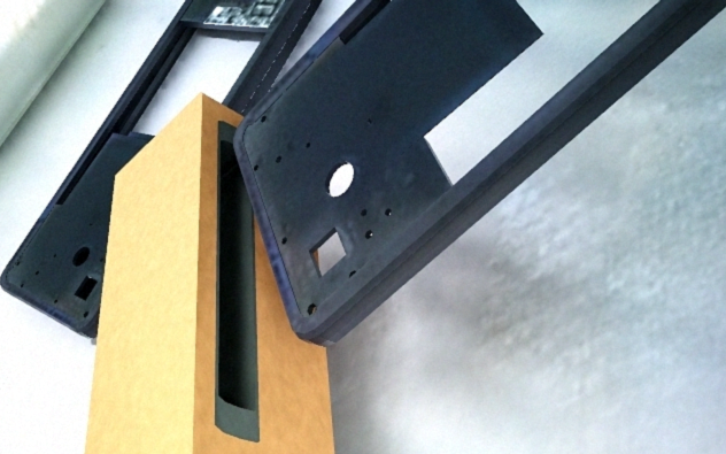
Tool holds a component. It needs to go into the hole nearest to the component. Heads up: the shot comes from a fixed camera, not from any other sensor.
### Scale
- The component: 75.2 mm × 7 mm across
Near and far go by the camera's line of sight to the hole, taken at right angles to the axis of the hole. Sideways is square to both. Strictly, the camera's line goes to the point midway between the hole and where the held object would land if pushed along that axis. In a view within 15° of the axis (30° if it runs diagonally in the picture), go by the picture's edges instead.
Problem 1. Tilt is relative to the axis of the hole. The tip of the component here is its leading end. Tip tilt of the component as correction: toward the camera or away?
As correction, the tip should be tilted 12° away from the camera.
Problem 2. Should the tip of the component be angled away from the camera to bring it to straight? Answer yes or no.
yes
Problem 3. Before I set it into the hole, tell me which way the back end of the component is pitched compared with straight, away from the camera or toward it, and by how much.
Away from the camera by 12°
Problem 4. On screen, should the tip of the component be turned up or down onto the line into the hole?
up
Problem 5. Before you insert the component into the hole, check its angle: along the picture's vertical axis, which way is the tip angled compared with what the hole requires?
Down
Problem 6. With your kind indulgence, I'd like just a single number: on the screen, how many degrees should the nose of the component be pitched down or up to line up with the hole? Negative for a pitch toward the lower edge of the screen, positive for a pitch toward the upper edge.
+5°
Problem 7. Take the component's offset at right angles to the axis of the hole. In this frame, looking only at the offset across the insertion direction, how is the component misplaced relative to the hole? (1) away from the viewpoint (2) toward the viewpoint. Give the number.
1
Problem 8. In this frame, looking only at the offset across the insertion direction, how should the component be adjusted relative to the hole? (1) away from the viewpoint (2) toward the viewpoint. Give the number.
2
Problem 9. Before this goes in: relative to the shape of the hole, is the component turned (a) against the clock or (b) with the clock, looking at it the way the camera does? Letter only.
a
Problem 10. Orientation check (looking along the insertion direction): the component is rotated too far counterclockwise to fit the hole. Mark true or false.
True
